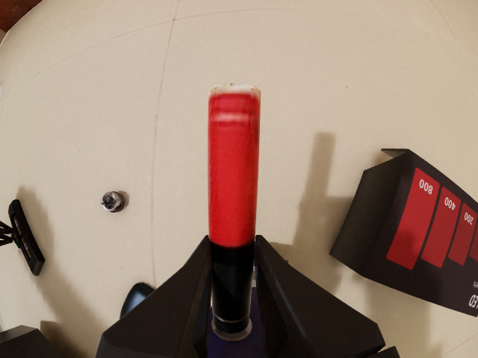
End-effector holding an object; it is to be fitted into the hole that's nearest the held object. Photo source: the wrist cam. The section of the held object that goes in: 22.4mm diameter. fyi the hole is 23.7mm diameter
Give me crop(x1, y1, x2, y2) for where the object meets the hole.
crop(130, 198, 290, 358)
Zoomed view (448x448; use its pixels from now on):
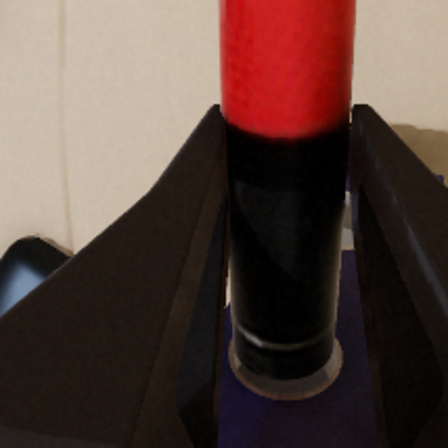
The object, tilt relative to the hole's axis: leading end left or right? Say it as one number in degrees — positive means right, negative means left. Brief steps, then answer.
Leading end at (283, 347)
50 mm back along its center line: (284, 176)
If it were straight, that would be at (300, 190)
The difference has a component of 18.0 px left
At about 5.56 px/mm, that's 18.0 / 5.56 = 3.2 mm
Its tail end leans asin(3.2 / 50) = 4° that way, so its leading end points right
Final answer: 4
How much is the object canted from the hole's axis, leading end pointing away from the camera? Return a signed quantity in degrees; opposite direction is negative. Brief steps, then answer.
If it were straight, the object would be seen about 35° from end-on
It's seen about 40° from end-on
Its tail end leans 40 - 35 = 5° away from the camera, so its leading end points towards the camera
Final answer: -5
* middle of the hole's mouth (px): (285, 354)
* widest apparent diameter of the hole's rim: 104 px
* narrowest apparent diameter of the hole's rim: 79 px
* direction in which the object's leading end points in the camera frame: [-0.02, 0.98, 0.22]
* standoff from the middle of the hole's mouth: 2.8 mm
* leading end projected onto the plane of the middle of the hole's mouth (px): (282, 354)
